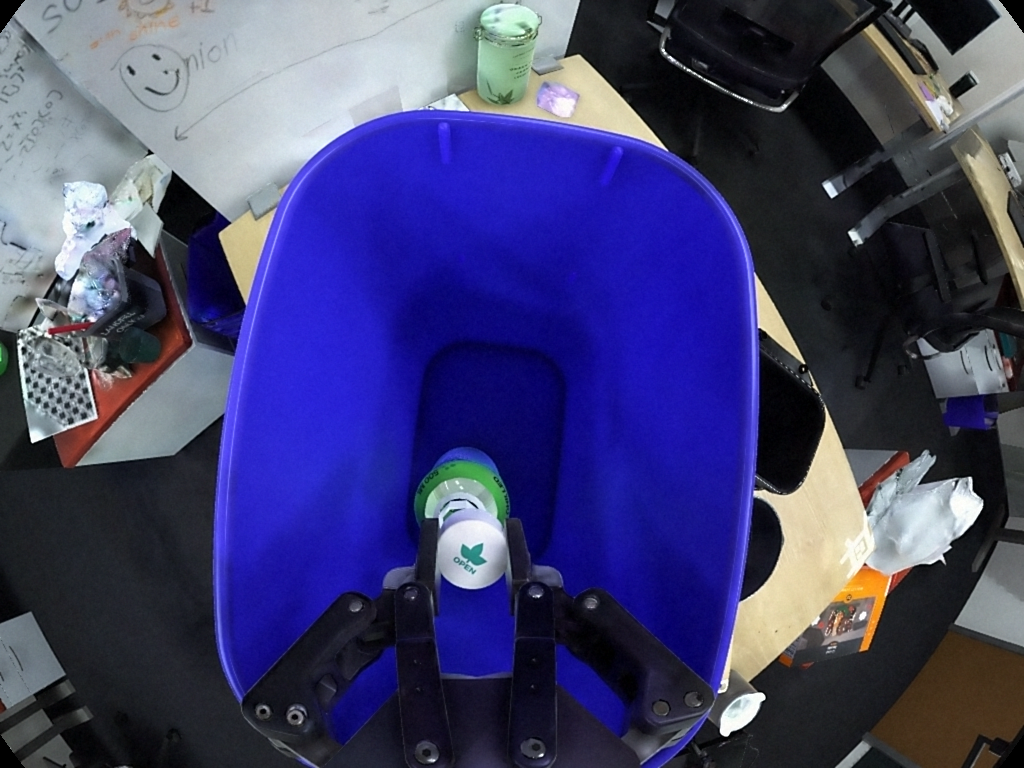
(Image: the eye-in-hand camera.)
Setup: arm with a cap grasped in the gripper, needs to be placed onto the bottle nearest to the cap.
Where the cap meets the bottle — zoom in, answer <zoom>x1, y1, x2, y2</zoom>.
<zoom>430, 450, 570, 590</zoom>
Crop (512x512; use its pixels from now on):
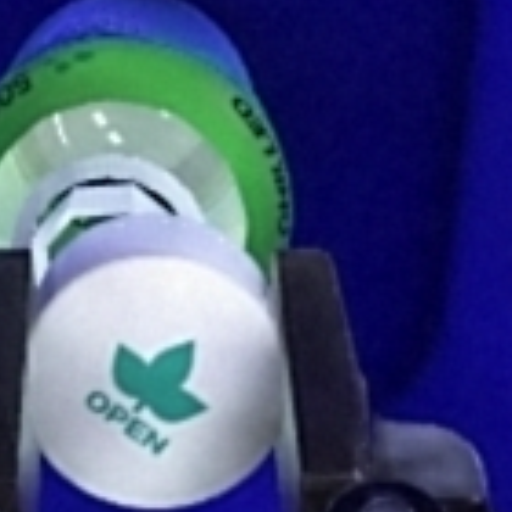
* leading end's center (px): x=153, y=331
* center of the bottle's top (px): x=106, y=280
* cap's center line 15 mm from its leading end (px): x=154, y=370
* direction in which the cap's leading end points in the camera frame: [-0.10, 0.07, 0.99]
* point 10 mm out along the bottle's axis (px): x=104, y=296
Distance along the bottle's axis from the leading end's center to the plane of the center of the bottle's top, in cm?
Hard to tell when looking along the axis: about 4.30 to 6.80 cm. A look from the side would help.
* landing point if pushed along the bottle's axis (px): x=154, y=245
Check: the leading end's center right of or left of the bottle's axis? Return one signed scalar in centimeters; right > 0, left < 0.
0.72
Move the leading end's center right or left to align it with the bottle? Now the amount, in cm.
0.72 cm left
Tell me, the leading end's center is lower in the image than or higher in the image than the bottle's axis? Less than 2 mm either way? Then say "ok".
higher
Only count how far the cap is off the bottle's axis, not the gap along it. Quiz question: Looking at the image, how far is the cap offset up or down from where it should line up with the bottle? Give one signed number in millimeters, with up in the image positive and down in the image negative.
+5.4 mm
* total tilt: 1.2°
